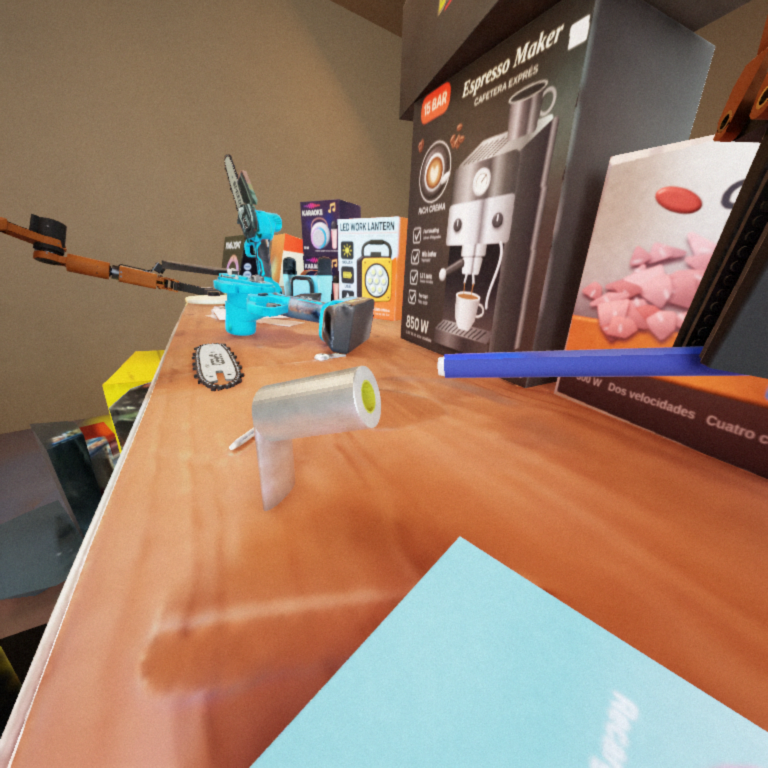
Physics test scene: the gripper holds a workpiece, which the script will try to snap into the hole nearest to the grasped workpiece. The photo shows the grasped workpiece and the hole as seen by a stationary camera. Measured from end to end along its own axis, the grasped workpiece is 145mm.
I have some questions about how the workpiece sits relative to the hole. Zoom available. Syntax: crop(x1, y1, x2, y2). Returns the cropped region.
crop(300, 270, 540, 510)
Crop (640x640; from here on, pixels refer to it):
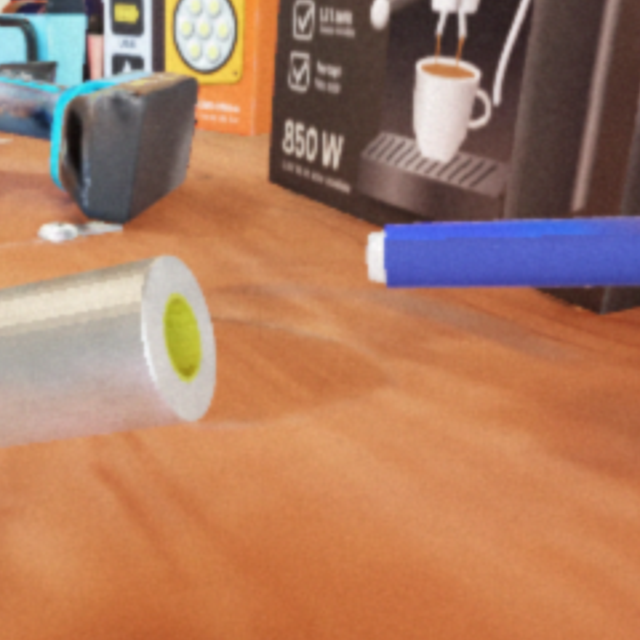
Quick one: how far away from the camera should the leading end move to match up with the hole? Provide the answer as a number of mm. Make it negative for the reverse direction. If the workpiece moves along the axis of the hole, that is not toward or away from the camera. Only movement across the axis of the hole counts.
2.5
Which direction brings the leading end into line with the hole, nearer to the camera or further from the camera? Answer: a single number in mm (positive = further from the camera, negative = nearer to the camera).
2.5
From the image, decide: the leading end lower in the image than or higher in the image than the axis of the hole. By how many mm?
higher, 7.3 mm
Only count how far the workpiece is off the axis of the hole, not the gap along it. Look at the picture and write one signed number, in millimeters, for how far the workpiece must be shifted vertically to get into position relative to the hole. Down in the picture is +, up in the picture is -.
+7.3 mm
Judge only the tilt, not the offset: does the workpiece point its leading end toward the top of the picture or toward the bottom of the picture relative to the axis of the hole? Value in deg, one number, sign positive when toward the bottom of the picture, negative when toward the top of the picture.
-10
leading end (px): (369, 257)
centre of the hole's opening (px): (183, 337)
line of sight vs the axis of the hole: 67°
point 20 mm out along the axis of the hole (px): (298, 318)
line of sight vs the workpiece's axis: 81°
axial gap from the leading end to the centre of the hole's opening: 33.2 mm
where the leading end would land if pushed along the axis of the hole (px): (169, 294)
